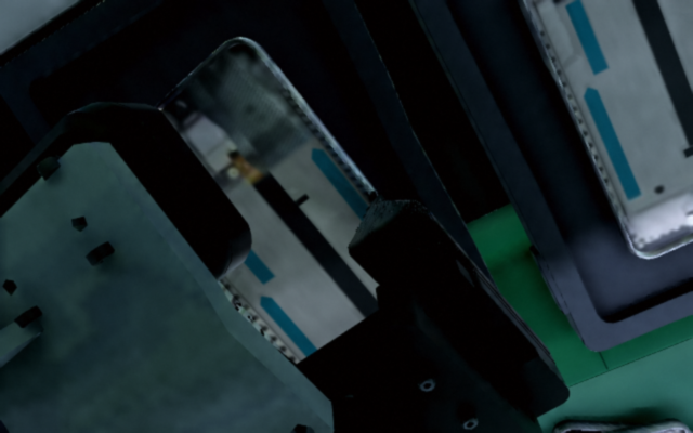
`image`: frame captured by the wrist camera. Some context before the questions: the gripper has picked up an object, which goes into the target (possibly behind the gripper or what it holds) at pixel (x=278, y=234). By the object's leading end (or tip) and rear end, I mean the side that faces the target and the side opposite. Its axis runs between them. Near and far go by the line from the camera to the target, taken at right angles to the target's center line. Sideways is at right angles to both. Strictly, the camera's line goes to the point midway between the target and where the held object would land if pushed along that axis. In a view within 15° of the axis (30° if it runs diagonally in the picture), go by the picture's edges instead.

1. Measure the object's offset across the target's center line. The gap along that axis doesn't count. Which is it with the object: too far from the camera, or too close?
Too close to the camera, 12 mm.

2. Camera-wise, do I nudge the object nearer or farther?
farther

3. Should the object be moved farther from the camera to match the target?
Yes

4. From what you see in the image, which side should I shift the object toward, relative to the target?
The left

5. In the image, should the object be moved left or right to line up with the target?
Left

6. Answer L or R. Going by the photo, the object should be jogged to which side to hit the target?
L

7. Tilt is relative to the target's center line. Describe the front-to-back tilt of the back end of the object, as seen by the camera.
Leaning away from the camera

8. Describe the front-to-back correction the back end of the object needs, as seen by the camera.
Leaning toward the camera

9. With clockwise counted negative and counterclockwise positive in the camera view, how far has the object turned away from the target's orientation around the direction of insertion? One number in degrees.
+10°

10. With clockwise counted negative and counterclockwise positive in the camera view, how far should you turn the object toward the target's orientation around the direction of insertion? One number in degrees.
-10°
